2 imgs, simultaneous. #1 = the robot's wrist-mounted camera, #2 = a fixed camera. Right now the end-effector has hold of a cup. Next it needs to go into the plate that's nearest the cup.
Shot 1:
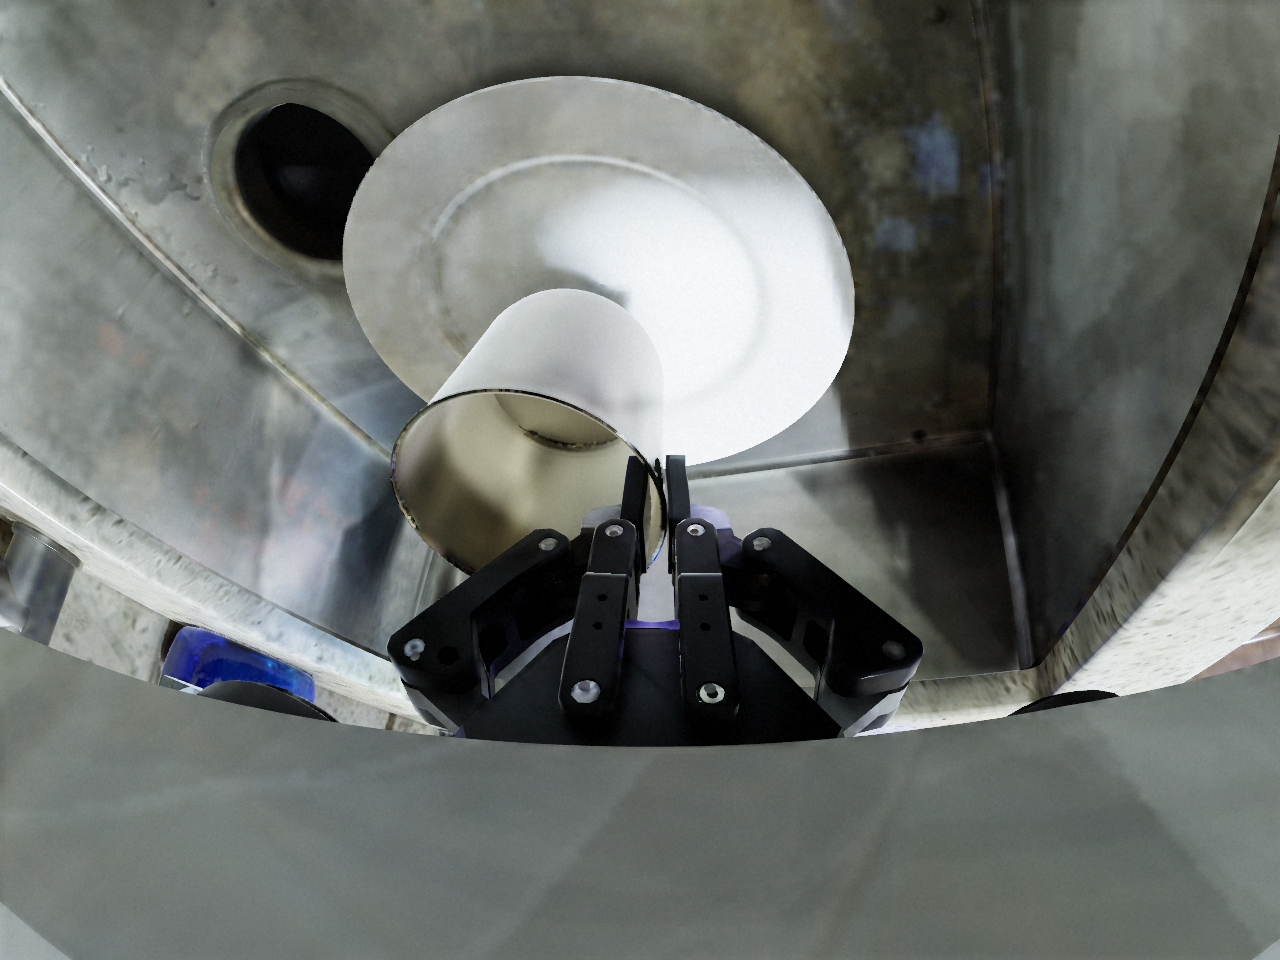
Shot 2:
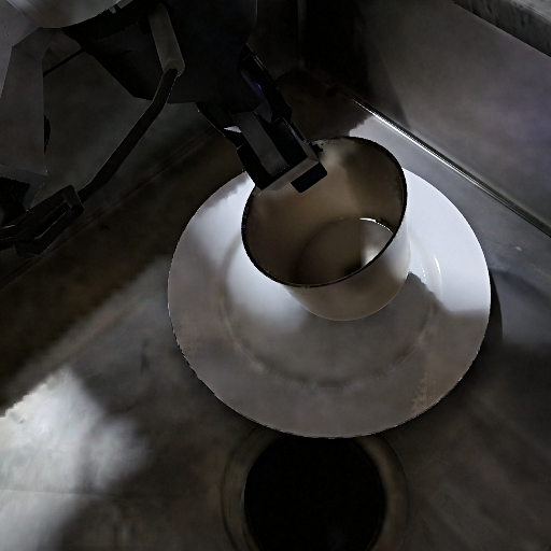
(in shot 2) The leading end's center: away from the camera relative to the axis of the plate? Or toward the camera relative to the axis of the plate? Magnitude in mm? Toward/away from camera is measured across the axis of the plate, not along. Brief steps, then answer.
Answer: Shot 2: leading end at [350, 267], plate at [330, 278]
Shot 1: leading end at [572, 372], plate at [582, 330]
Let g be the gap along the axis, d the offset away from shot 2's camera, and s the offset to the right in shot 2
s ≈ 13.2 mm
In shot 2 it looks 7.9 mm out along the axis: 0.47 g + 0.88 d - 0.03 s = 7.9
In shot 1 it looks 18.5 mm out along the axis: 0.72 g + 0.14 d + 0.68 s = 18.5
Solving: g = 12.7 mm, d = 2.6 mm
Answer: away, 2.6 mm
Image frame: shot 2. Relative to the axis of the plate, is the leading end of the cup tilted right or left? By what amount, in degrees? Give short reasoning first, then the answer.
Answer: Leading end at [350, 267]
50 mm back along its center line: [331, 231]
If it were straight, that would be at [354, 226]
The difference has a component of 22.4 px left
At about 1.67 px/mm, that's 22.4 / 1.67 = 13.4 mm
Its tail end leans asin(13.4 / 50) = 16° that way, so its leading end points right
Answer: right, 16 degrees
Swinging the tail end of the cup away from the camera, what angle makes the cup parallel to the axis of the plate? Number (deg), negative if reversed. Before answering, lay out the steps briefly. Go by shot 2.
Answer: Leading end at [350, 267]
50 mm back along its center line: [331, 231]
If it were straight, that would be at [354, 226]
The difference has a component of 4.2 px toward the camera
At about 1.4 px/mm, that's 4.2 / 1.4 = 3.0 mm
Its tail end leans asin(3.0 / 50) = 3° that way, so its leading end points away from the camera
Answer: 3
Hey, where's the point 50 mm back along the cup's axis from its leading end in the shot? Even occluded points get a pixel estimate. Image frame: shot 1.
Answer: [553, 446]
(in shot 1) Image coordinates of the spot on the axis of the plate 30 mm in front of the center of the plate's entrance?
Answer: [569, 383]
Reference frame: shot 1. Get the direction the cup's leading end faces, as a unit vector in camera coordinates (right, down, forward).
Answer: [0.05, -0.68, 0.73]
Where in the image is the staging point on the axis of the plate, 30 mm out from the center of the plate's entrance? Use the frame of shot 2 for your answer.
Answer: [330, 256]
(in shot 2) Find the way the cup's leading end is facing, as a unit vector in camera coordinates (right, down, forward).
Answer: [0.33, 0.42, 0.84]
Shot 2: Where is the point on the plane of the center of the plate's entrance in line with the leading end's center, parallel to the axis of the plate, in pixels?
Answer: [349, 276]
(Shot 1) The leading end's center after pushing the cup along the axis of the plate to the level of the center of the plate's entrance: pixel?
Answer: [577, 351]
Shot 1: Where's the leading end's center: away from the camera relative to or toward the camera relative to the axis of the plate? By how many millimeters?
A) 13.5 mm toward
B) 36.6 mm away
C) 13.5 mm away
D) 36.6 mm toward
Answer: C
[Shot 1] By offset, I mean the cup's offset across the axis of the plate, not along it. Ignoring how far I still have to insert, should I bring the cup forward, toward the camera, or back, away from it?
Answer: I should bring it forward.
